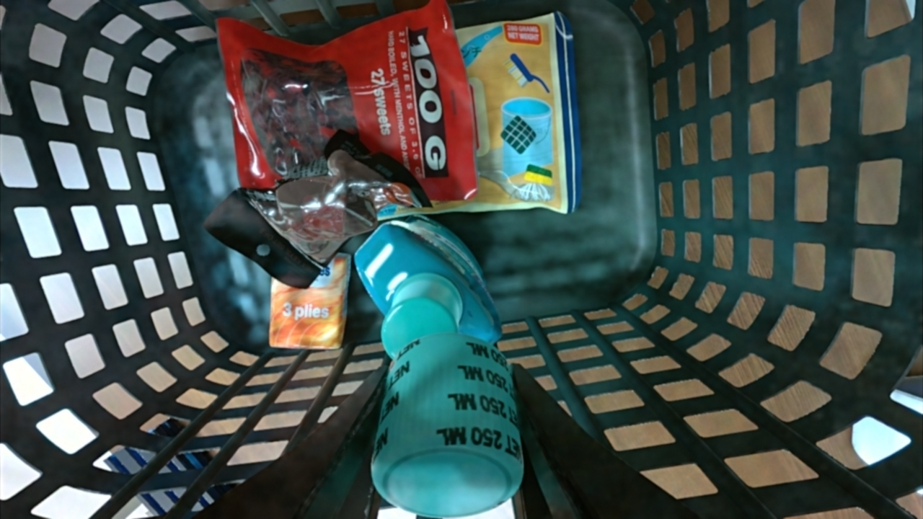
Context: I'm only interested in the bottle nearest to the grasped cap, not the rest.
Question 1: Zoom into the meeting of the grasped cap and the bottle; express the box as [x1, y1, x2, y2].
[290, 179, 630, 519]
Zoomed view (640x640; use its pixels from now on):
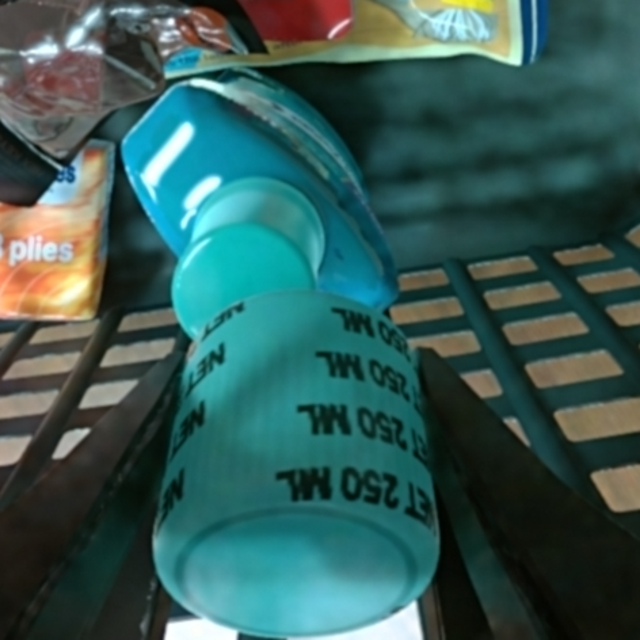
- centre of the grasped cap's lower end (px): (301, 368)
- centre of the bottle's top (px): (243, 295)
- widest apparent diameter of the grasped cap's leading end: 225 px
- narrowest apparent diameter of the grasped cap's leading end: 157 px
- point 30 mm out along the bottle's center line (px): (216, 395)
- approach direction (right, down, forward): [-0.02, -0.17, 0.99]
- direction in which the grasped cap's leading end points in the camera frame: [-0.01, -0.49, 0.87]
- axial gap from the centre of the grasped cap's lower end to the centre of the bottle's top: 13.1 mm
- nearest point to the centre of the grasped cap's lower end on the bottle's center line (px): (234, 331)
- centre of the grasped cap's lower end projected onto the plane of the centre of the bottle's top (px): (302, 328)
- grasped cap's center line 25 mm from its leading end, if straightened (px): (297, 487)

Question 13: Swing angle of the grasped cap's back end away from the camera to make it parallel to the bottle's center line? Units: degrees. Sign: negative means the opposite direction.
-19.7

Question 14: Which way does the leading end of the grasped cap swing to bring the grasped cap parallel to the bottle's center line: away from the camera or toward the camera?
away

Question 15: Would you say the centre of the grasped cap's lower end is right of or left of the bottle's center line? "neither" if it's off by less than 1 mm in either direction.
right

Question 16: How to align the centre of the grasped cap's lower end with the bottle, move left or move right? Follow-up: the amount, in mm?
left, 10.5 mm

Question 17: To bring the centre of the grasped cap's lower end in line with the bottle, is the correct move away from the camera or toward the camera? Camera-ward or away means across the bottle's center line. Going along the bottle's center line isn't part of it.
toward

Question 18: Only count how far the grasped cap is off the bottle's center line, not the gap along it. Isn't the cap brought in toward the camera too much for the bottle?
No

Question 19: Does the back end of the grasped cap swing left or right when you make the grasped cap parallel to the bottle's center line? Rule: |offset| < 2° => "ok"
left
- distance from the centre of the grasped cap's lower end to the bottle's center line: 11.4 mm
